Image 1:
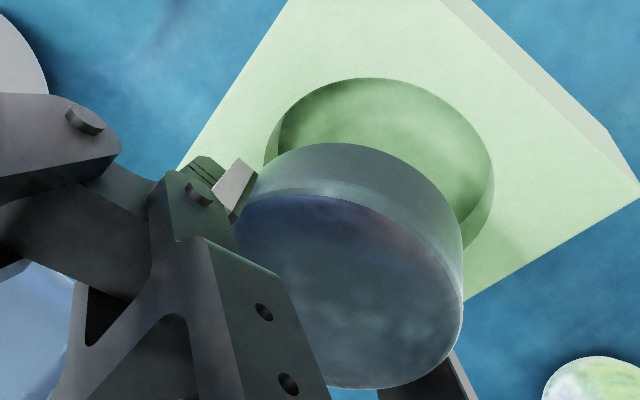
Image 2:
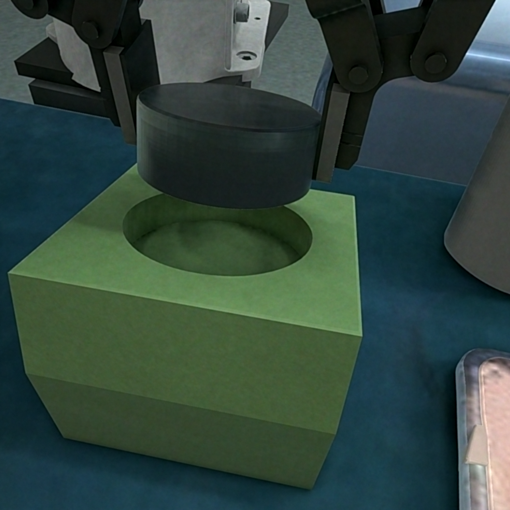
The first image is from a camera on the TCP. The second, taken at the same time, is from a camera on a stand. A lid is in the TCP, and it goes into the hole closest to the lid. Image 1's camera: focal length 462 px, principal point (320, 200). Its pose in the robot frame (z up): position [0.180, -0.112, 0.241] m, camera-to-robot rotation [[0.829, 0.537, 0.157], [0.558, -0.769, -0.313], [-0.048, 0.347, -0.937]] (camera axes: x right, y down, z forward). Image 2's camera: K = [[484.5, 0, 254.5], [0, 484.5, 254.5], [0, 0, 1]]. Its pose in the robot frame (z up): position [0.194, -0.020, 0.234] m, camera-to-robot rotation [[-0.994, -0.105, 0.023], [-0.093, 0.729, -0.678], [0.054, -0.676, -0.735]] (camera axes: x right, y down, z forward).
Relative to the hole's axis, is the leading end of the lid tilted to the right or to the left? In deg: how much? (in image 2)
1° left
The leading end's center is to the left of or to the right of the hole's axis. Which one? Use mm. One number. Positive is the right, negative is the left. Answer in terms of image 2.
0.8
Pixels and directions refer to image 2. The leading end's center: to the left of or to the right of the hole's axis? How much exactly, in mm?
0.8 mm right
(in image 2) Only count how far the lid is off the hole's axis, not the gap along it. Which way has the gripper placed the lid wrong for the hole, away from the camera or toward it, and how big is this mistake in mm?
Away from the camera, 8.4 mm.
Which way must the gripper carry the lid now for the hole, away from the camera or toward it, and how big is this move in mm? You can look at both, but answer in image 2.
Toward the camera, 8.4 mm.
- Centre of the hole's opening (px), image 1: (372, 190)
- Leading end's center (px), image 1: (345, 243)
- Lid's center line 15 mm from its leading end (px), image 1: (333, 280)
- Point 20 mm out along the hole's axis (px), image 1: (361, 232)
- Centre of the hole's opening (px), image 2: (219, 225)
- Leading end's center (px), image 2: (225, 172)
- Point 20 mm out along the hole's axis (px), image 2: (223, 171)
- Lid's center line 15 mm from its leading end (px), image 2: (229, 130)
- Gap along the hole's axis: 16.6 mm
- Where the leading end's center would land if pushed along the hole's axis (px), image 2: (222, 215)
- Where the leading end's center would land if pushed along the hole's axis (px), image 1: (356, 208)
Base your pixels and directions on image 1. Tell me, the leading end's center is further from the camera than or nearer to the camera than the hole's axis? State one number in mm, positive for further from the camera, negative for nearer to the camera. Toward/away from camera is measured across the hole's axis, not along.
7.8
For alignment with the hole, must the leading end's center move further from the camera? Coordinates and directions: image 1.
No
